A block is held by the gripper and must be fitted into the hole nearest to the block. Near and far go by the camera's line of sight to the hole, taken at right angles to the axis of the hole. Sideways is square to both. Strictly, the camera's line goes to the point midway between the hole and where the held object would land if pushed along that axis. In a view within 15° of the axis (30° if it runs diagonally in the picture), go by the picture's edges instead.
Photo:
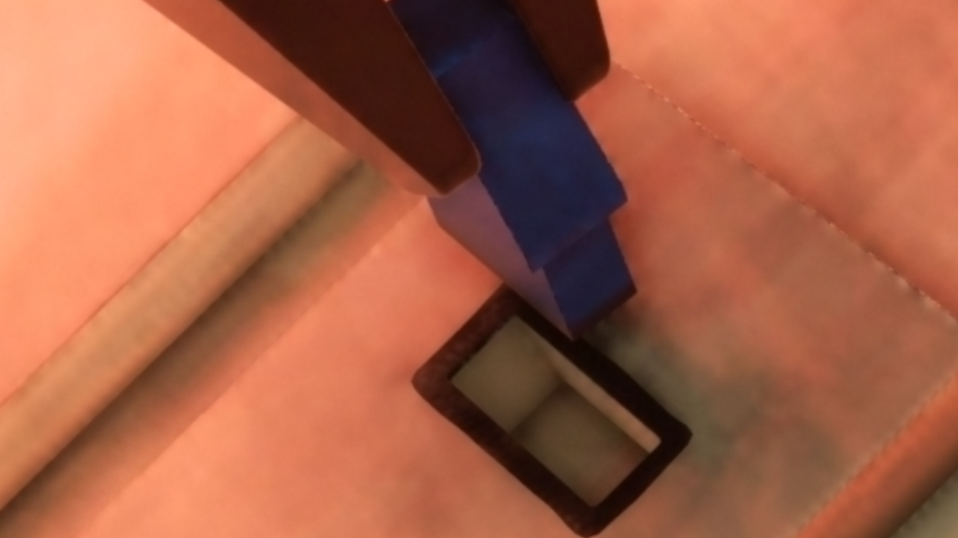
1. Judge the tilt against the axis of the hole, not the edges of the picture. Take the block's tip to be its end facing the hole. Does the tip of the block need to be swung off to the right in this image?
Yes.
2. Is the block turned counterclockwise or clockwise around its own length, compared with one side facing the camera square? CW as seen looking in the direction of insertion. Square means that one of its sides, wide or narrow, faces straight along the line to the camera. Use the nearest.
counterclockwise
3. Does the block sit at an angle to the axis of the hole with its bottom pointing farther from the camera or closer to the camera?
closer
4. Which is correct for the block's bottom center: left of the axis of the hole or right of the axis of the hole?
right
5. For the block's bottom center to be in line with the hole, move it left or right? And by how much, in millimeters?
left, 6.0 mm
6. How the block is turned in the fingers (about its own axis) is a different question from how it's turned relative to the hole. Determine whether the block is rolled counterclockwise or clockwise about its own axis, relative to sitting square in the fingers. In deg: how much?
counterclockwise, 1°
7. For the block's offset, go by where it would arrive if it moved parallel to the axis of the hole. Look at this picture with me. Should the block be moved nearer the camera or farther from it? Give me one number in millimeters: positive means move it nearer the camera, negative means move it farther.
+9.1 mm
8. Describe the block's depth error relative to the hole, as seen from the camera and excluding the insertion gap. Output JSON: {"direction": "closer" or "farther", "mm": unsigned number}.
{"direction": "farther", "mm": 9.1}
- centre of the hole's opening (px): [551, 407]
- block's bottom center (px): [536, 258]
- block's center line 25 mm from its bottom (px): [444, 37]
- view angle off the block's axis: 44°
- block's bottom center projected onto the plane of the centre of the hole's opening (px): [559, 289]
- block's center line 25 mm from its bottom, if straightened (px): [404, 78]
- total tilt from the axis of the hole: 10°
